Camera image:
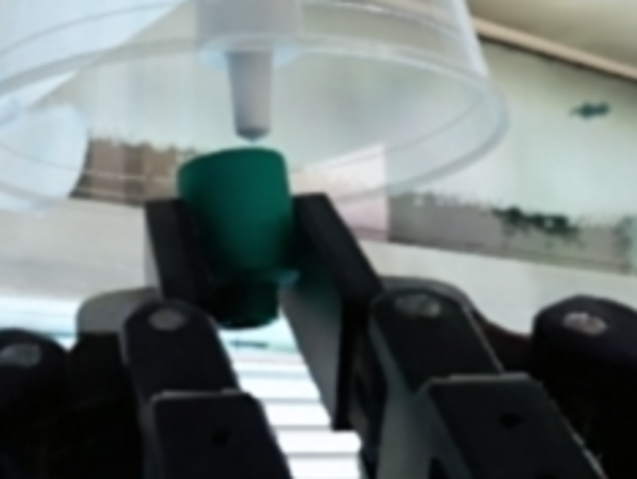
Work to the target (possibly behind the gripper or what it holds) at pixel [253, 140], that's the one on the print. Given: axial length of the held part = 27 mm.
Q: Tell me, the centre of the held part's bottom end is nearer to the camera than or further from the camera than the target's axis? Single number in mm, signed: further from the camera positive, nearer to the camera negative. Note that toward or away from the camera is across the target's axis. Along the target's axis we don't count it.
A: +2.2
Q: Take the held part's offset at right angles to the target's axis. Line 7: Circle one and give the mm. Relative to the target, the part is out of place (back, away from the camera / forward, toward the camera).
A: Back, away from the camera, 2.2 mm
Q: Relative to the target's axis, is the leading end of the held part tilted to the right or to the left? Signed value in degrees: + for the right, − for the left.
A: -3
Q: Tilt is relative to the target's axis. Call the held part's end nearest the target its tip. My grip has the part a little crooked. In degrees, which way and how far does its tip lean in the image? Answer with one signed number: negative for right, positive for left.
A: 3°
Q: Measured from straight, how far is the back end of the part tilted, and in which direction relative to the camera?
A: 4°, toward the camera
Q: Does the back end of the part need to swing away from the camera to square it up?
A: Yes
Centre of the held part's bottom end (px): (229, 164)
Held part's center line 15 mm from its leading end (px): (238, 251)
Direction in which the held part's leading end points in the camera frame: [-0.07, -0.95, 0.30]
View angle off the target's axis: 72 deg
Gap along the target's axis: 3.1 mm
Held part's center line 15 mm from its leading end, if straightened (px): (233, 253)
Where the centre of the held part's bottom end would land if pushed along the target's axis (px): (229, 146)
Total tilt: 5 deg
